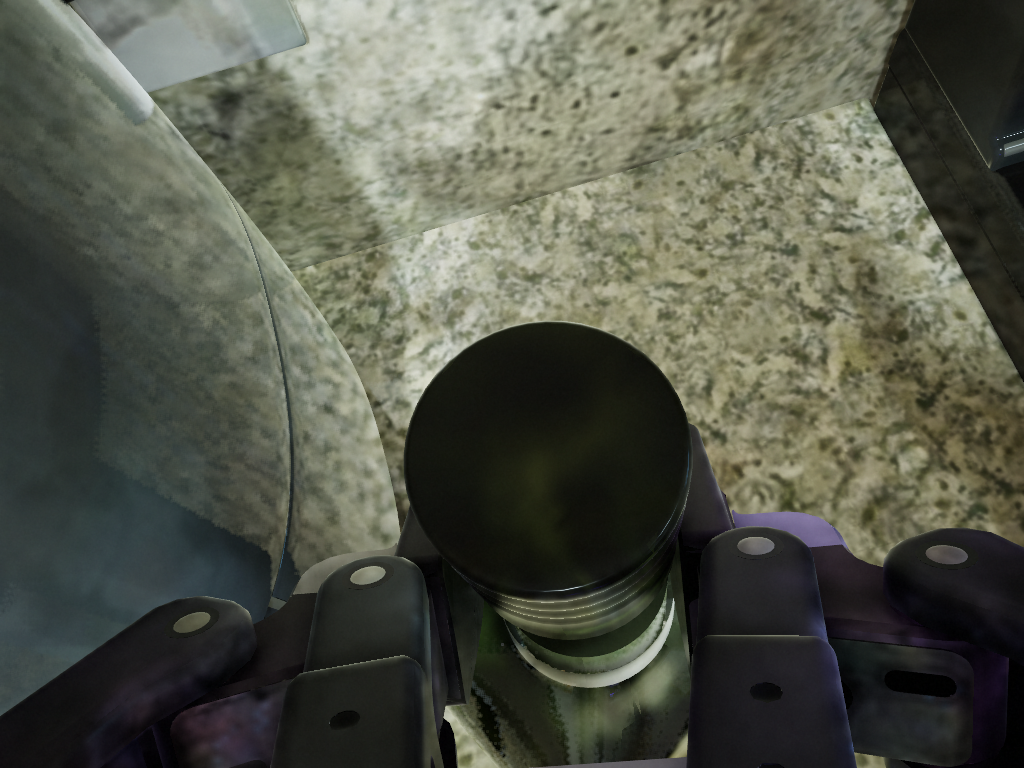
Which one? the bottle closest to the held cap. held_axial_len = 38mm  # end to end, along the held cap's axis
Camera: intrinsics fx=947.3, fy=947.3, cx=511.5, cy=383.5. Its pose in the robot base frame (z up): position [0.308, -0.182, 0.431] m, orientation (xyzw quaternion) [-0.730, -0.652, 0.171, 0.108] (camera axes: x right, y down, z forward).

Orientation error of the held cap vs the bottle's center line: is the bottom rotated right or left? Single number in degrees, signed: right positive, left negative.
+1

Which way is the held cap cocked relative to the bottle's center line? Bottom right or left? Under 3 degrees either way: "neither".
neither

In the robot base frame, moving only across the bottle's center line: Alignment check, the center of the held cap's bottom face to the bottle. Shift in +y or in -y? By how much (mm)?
1 mm +y

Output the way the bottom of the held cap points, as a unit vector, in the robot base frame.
[-0.02, 0.01, -1.00]

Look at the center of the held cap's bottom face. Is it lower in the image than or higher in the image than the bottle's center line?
higher

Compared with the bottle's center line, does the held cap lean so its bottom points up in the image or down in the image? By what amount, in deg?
1 degree up

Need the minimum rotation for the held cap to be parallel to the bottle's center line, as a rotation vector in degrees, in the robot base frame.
[-1, -1, 0]

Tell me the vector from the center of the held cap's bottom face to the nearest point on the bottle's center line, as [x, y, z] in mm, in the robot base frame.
[1.8, 0.9, 0.0]

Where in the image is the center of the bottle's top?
(581, 569)

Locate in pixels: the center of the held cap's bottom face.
(567, 528)

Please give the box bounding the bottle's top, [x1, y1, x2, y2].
[497, 487, 667, 657]

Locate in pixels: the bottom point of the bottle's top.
(584, 658)

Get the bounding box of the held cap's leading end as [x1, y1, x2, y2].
[461, 426, 677, 639]

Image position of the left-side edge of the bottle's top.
(496, 571)

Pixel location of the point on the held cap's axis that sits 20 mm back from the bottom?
(557, 493)

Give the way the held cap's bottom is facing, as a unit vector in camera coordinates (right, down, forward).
[0.12, 0.36, 0.93]

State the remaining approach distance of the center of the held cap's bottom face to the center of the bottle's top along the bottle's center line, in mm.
Hard to tell when looking along the axis: probably 8 to 25 mm. A side view would settle it.

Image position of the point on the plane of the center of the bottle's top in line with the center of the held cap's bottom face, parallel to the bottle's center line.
(574, 558)

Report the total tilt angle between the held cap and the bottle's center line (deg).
1
